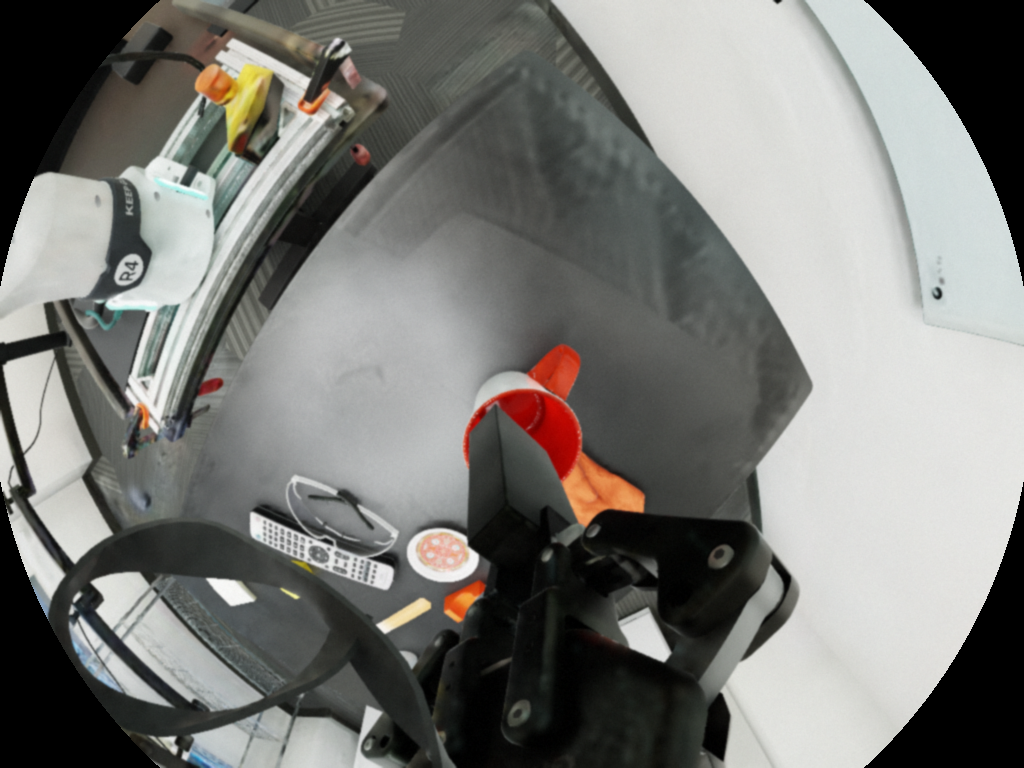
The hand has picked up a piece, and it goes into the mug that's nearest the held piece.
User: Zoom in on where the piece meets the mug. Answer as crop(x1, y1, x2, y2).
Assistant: crop(340, 280, 670, 610)
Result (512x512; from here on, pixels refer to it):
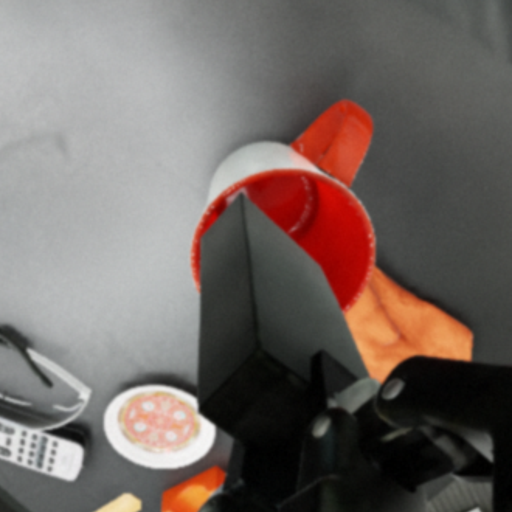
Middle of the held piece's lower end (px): [261, 250]
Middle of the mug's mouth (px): [284, 260]
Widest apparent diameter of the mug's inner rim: 174 px
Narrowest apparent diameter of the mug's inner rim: 158 px
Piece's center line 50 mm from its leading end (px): [272, 299]
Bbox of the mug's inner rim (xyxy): [197, 175, 369, 335]
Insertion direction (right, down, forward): [-0.09, -0.22, 0.97]
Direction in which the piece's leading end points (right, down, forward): [-0.09, -0.22, 0.97]
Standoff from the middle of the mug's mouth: 3.1 mm
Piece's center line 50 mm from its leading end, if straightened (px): [271, 298]
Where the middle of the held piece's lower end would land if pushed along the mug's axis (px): [260, 248]
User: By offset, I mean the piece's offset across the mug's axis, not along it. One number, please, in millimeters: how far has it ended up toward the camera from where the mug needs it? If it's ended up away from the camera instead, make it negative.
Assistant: +9.1 mm
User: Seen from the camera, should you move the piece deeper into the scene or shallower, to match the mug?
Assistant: Deeper
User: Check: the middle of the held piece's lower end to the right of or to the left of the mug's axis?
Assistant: Left
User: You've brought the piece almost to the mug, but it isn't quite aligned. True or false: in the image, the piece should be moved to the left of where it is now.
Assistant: False
